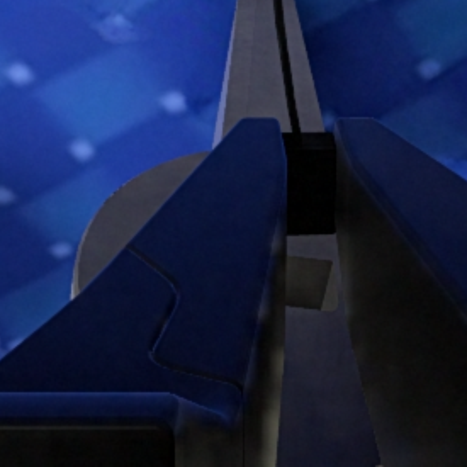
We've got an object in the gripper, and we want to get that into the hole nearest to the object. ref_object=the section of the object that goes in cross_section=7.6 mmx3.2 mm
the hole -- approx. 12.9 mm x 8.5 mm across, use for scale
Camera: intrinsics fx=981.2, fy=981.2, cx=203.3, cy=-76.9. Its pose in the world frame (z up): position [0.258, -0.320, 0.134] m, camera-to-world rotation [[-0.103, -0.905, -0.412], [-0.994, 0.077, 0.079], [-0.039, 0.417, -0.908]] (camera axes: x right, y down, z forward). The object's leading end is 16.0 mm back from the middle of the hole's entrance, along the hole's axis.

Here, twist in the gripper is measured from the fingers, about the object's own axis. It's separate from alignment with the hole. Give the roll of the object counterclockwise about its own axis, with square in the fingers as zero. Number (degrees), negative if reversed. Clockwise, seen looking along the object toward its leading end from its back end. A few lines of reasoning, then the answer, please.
Across its leading end, its midline runs from (273, 229) to (337, 227)
Square in the fingers, that would run from (273, 228) to (338, 228)
So it's rolled about 2° counterclockwise
=> 2
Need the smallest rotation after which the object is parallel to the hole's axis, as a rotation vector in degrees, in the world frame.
[-1, -5, -9]
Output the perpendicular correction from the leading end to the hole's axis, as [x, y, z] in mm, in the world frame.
[-0.2, -0.7, -8.7]
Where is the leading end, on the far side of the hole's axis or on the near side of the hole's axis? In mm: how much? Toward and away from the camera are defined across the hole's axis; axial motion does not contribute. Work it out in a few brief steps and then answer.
Leading end at (305, 228), hole at (284, 279)
Gap along the axis ≈ 16.0 mm
Pushed straight in, it lands at (281, 335)
Its miss has a component of 54.2 px to the near side
Scale that way ≈ 6.27 px/mm
Offset = 54.2 / 6.27 = 8.6 mm
=> 8.6 mm to the near side
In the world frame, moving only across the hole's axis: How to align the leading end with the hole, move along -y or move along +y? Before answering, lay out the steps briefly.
Move right ≈ -1.1 mm, along [-0.23, -0.95, 0.20]
Move to the far side ≈ 8.7 mm, along [-0.05, -0.19, -0.98]
y: -1.1 × -0.95 + 8.7 × -0.19 = -0.6 mm
=> -y
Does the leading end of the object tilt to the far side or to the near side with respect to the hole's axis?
near side
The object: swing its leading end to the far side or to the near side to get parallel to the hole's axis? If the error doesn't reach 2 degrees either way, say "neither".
far side
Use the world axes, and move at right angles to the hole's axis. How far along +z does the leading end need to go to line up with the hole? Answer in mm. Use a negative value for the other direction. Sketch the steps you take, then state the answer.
Move right ≈ -1.1 mm, along [-0.23, -0.95, 0.20]
Move to the far side ≈ 8.7 mm, along [-0.05, -0.19, -0.98]
z: -1.1 × 0.2 + 8.7 × -0.98 = -8.7 mm
=> -8.7
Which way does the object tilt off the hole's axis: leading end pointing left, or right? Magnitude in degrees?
10 degrees right
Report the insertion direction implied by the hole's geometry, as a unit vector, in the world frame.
[-0.97, 0.23, 0.00]
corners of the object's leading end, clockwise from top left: (272, 219), (335, 218), (340, 236), (274, 238)
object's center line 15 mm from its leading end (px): (308, 106)
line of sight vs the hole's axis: 47 degrees
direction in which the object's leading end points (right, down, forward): [0.02, 0.94, 0.33]
